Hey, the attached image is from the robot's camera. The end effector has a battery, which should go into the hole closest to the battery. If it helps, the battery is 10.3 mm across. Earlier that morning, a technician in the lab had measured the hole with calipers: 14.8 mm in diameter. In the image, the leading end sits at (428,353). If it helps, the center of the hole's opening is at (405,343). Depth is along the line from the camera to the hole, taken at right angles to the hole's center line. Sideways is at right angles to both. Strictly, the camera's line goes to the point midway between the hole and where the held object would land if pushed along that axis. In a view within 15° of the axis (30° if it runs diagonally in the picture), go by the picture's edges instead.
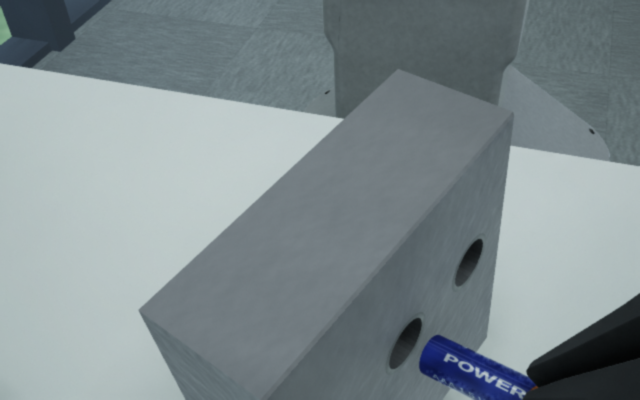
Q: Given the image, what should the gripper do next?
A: Swing the battery's back end 4° toward the bottom of the picture and 11° further from the camera, pivoting on its leading end. Shift the battery 3 mm further from the camera. Then guide it straight in.
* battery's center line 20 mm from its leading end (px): (501,388)
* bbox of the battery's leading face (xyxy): [416, 333, 440, 372]
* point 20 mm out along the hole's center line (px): (475,385)
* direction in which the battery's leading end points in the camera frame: [-0.73, -0.27, 0.63]

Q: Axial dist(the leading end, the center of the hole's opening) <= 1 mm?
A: no
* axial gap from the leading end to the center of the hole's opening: 7 mm
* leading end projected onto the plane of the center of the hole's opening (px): (404,338)
